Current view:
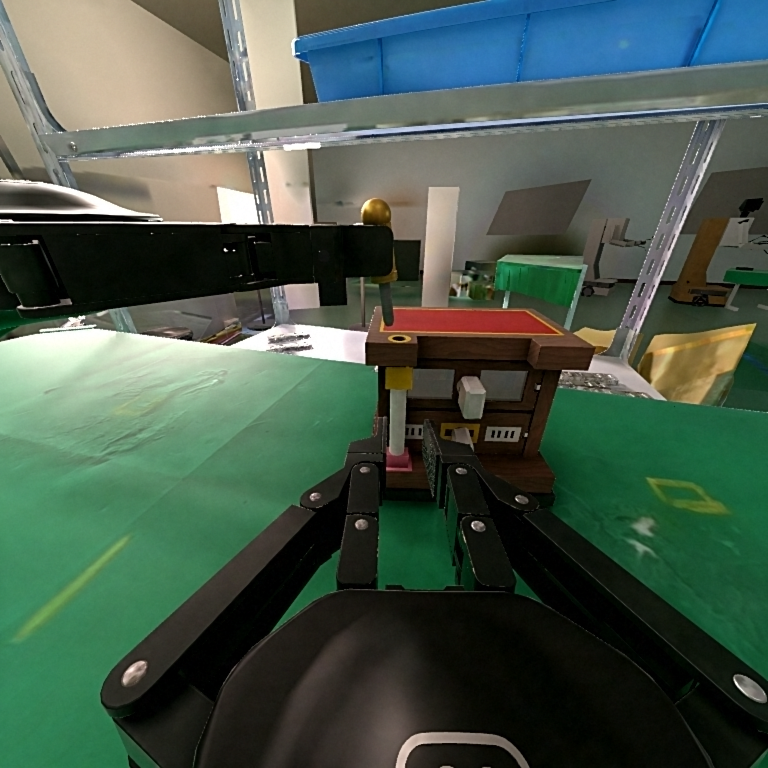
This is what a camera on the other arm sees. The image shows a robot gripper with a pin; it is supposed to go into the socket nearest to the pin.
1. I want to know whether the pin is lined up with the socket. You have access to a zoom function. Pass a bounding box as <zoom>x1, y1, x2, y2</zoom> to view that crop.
<zoom>330, 270, 440, 380</zoom>
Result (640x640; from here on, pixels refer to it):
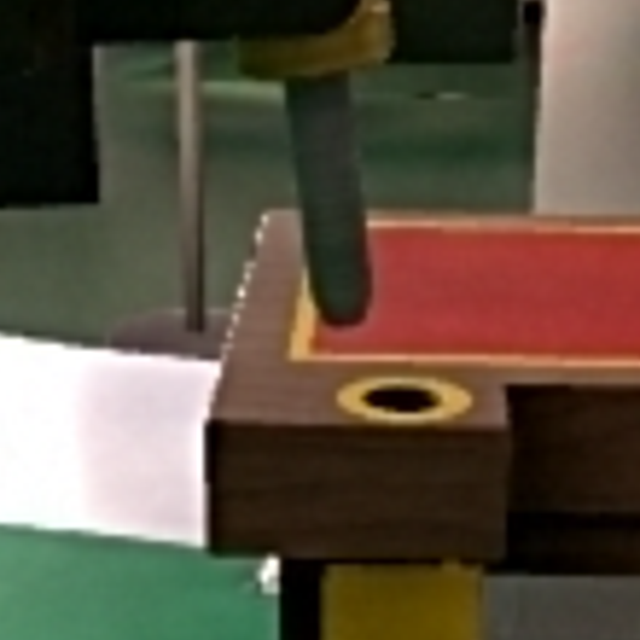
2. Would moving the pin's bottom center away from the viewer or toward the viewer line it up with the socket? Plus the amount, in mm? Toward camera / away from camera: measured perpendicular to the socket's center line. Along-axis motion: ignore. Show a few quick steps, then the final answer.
Bottom at [345, 322], socket at [404, 398]
Gap along the axis ≈ 8.6 mm
Pushed straight in, it lands at [344, 409]
Its miss has a component of 12.2 px toward the viewer
Scale that way ≈ 3.34 px/mm
Offset = 12.2 / 3.34 = 3.7 mm
Answer: 3.7 mm away
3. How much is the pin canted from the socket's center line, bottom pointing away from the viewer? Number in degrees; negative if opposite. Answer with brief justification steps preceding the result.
If it were straight, the pin would be seen about 74° from end-on
It's seen about 71° from end-on
Its back end leans 74 - 71 = 3° toward the viewer, so its bottom points away from the viewer
Answer: 3
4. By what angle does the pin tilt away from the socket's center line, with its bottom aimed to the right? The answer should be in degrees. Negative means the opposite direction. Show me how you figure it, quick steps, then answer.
Bottom at [345, 322]
20 mm back along its center line: [319, 106]
If it were straight, that would be at [348, 102]
The difference has a component of 28.6 px to the left
At about 11.29 px/mm, that's 28.6 / 11.29 = 2.5 mm
Its back end leans asin(2.5 / 20) = 7° that way, so its bottom points to the right
Answer: 7
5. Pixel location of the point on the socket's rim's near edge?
[404, 410]
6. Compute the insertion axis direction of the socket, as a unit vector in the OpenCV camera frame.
[-0.01, 0.89, 0.45]
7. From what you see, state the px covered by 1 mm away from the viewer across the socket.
3.3
